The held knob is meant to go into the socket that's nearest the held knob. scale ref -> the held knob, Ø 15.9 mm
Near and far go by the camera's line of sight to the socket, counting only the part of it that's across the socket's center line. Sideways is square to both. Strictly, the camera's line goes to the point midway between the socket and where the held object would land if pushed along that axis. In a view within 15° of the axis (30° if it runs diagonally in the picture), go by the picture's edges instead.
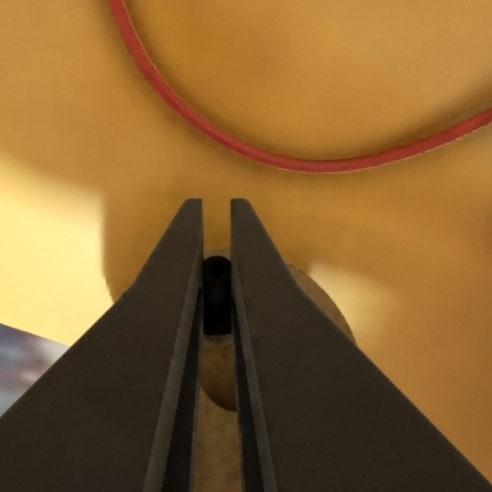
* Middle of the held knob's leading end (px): (218, 323)
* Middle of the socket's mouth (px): (238, 366)
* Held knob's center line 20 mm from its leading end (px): (216, 272)

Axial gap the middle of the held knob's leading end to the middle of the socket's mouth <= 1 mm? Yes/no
No
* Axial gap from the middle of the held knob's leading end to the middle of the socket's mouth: 23 mm
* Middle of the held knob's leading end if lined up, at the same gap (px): (258, 335)
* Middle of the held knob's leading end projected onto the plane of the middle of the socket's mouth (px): (203, 356)

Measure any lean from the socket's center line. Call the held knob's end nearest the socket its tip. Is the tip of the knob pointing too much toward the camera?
Yes

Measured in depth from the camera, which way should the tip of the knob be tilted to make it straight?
Away from the camera

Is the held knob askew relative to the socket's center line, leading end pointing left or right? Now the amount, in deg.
Right, 12 deg

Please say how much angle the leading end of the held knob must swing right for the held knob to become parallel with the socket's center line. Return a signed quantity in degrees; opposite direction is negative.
-12
